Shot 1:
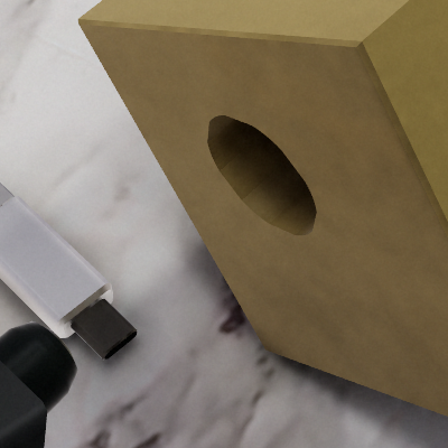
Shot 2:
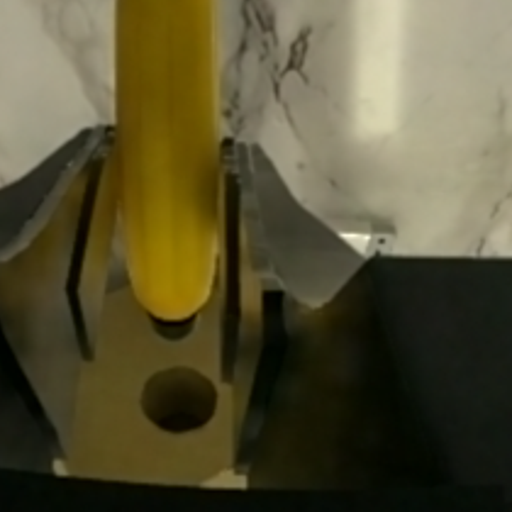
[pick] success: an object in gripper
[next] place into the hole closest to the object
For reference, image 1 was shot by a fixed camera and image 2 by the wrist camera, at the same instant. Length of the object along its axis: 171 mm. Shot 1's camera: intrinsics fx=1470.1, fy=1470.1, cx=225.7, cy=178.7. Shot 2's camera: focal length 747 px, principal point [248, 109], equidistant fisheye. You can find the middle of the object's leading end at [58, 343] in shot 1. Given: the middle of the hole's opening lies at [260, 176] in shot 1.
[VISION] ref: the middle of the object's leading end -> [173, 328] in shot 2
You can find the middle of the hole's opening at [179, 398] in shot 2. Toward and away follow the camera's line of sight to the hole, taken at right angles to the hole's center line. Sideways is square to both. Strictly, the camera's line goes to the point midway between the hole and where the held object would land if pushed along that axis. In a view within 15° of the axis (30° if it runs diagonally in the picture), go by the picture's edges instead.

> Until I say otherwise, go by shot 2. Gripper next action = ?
Shift the object 3 mm away from the viewer. Then guide it straight in.
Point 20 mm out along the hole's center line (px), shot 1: [167, 259]
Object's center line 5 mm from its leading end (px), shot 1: [32, 367]
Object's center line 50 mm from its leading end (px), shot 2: [168, 178]
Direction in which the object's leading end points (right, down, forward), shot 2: [-0.05, 0.79, 0.61]
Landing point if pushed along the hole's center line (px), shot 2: [177, 408]
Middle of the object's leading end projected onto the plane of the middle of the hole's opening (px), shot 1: [261, 164]
